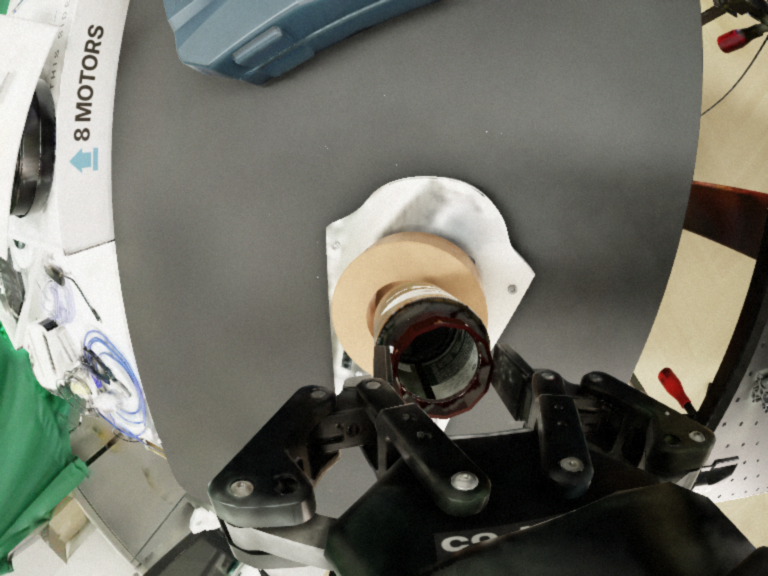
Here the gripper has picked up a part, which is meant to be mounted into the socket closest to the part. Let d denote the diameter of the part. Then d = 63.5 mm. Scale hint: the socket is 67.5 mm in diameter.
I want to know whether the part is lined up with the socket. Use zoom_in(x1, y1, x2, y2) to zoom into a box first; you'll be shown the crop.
zoom_in(270, 260, 540, 530)
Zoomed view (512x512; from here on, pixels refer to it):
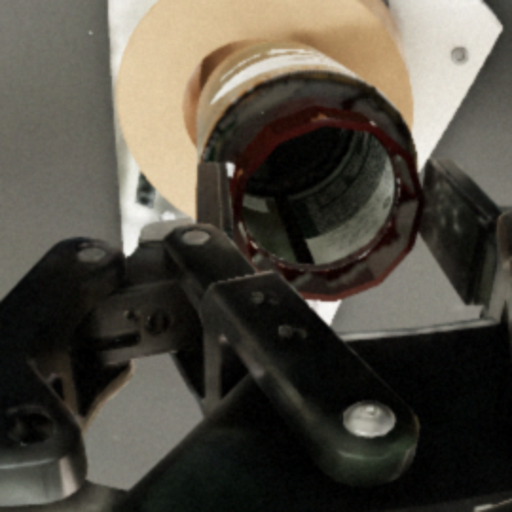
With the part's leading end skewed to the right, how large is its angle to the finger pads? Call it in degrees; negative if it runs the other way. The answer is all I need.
-1
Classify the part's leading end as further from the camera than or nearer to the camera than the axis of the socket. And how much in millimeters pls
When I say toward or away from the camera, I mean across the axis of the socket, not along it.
Nearer, 6 mm
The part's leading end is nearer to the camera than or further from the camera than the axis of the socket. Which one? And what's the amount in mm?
Nearer, 6 mm
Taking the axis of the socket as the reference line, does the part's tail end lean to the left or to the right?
Right
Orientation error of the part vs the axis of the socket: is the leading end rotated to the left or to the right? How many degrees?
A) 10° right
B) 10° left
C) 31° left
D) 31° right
B
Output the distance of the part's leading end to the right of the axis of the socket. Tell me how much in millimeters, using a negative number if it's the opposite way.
6
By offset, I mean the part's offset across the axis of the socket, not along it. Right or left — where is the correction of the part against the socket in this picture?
Left
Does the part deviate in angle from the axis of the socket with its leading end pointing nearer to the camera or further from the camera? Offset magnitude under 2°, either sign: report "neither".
Further
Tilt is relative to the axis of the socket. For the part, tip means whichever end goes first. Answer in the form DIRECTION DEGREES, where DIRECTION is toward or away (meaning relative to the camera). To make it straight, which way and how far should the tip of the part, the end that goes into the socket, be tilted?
toward 17
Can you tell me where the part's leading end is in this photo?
(275, 116)
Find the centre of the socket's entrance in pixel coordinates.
(260, 115)
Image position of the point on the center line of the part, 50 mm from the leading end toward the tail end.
(293, 148)
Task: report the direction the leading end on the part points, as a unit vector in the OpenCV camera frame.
[-0.03, -0.12, 0.99]
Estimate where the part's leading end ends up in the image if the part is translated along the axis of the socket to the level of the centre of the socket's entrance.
(278, 107)
